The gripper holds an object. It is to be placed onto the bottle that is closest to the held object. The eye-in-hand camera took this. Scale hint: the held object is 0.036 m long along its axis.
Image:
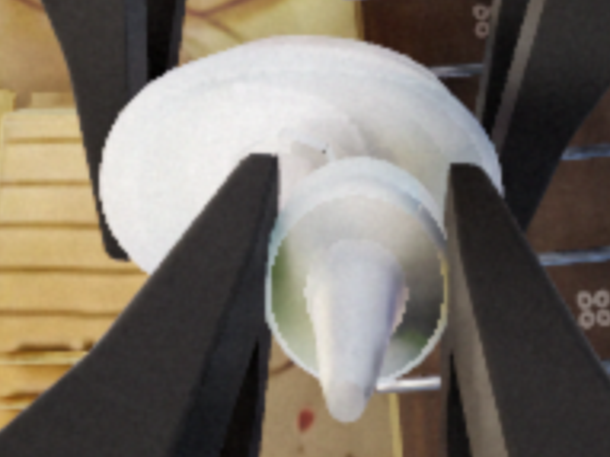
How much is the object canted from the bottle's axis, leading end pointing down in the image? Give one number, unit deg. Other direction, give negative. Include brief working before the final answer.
Leading end at (360, 250)
30 mm back along its center line: (349, 370)
If it were straight, that would be at (353, 337)
The difference has a component of 32.9 px down in the image
At about 16.48 px/mm, that's 32.9 / 16.48 = 2.0 mm
Its back end leans asin(2.0 / 30) = 4° that way, so its leading end points up in the image
So: -4

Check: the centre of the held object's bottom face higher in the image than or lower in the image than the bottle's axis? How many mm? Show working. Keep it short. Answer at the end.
Leading end at (360, 250), bottle at (281, 202)
Gap along the axis ≈ 4.0 mm
Pushed straight on, it lands at (360, 242)
Its miss has a component of 40.0 px down in the image
Scale that way ≈ 11.2 px/mm
Offset = 40.0 / 11.2 = 3.6 mm
So: lower, 3.6 mm
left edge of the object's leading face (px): (271, 250)
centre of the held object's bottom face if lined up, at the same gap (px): (278, 209)
